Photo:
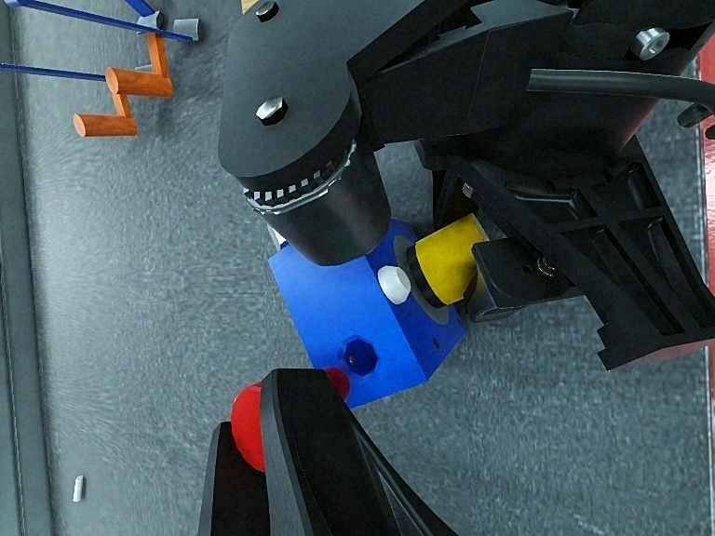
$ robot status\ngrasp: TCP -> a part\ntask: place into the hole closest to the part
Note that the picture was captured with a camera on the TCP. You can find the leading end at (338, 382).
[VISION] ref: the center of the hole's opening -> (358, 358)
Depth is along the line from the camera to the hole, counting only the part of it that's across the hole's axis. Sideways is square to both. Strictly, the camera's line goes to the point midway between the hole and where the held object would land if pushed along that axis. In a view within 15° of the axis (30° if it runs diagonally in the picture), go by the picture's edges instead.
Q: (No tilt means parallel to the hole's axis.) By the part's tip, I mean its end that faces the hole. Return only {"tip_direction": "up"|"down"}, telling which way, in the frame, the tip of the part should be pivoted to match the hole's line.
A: {"tip_direction": "up"}
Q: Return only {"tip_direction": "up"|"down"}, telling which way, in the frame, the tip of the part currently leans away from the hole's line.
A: {"tip_direction": "down"}
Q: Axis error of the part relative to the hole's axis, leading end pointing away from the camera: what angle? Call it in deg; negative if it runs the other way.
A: -1
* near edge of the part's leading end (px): (349, 375)
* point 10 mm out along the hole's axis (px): (347, 365)
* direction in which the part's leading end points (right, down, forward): [0.51, -0.02, 0.86]
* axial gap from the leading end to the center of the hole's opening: 17.7 mm
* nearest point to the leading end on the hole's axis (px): (338, 371)
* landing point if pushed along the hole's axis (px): (358, 368)
